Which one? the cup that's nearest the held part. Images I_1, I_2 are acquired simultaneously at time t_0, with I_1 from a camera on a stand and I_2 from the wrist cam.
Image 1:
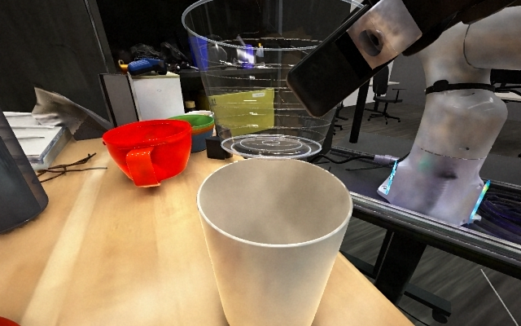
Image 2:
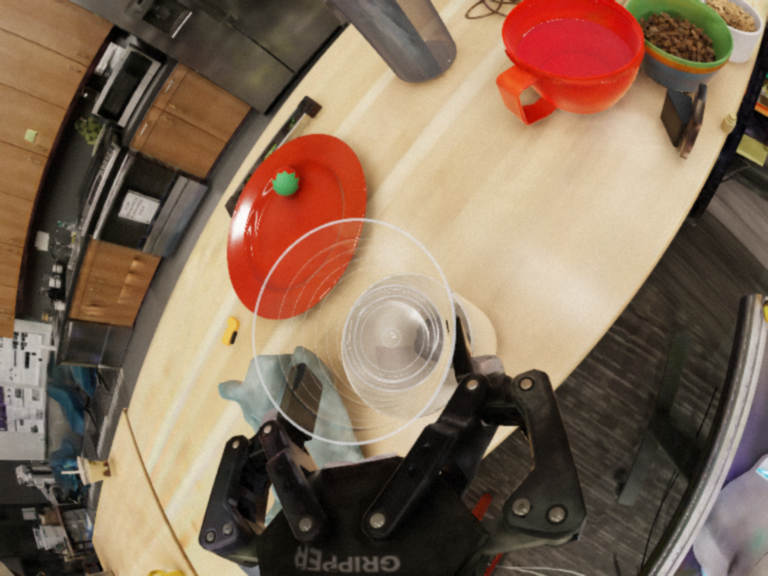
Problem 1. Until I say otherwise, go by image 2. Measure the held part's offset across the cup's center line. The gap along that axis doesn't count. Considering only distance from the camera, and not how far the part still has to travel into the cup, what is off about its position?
It is too close to the camera
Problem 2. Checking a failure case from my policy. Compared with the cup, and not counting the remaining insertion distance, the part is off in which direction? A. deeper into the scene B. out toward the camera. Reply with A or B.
B
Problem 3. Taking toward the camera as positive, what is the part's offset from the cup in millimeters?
8 mm
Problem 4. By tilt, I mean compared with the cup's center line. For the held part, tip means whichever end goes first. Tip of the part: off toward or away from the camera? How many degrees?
Away, 8.3°
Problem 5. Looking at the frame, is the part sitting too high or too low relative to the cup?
Too high
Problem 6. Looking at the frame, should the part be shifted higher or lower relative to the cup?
Lower
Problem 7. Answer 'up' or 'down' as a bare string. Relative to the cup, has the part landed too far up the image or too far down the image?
up
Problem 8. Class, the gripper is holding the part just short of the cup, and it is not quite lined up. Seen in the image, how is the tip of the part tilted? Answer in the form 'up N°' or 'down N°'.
down 2.5°
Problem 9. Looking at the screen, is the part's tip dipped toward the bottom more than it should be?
Yes
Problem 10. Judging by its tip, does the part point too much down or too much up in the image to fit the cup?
down
